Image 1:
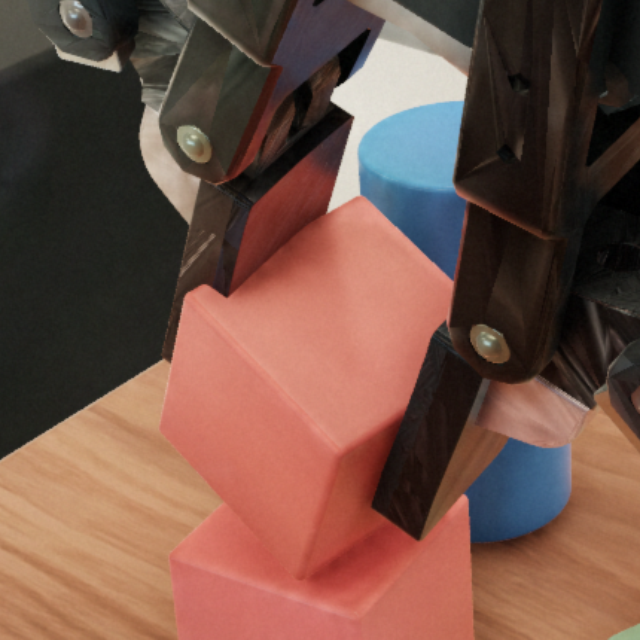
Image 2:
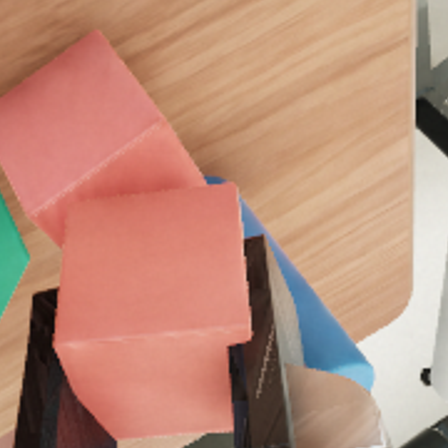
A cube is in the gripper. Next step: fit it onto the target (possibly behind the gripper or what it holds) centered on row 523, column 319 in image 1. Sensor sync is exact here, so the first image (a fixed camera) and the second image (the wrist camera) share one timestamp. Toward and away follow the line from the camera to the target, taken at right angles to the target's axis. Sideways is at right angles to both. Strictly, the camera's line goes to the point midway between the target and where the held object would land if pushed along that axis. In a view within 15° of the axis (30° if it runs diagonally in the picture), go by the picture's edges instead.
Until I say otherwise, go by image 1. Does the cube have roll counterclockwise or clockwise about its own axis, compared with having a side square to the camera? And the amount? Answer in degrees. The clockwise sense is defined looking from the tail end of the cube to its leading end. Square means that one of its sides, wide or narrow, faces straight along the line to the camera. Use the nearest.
35 deg clockwise
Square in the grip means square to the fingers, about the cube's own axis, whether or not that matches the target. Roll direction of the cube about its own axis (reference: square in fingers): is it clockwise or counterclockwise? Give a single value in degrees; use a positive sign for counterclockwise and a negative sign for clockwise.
-12
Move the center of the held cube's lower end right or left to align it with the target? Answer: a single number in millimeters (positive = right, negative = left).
0.4
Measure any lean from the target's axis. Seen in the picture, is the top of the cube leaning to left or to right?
right
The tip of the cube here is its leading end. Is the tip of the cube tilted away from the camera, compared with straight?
Yes
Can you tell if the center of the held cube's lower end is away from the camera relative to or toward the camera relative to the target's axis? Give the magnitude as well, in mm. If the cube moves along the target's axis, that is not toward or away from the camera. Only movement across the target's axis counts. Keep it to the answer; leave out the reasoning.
1.9 mm away
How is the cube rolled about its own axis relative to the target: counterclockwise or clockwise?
clockwise
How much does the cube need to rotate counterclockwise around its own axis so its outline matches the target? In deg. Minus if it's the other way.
16
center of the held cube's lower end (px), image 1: (310, 451)
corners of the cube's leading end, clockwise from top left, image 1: (153, 428), (322, 328), (466, 474), (297, 587)
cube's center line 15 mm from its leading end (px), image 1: (330, 383)
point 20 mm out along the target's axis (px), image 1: (308, 394)
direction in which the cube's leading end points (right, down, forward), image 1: [-0.13, 0.65, 0.75]
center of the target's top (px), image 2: (130, 210)
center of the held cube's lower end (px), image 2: (163, 247)
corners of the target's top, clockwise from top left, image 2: (25, 218), (166, 118), (221, 203), (100, 289)
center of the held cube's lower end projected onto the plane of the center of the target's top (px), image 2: (139, 209)
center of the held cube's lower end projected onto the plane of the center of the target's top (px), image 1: (315, 514)
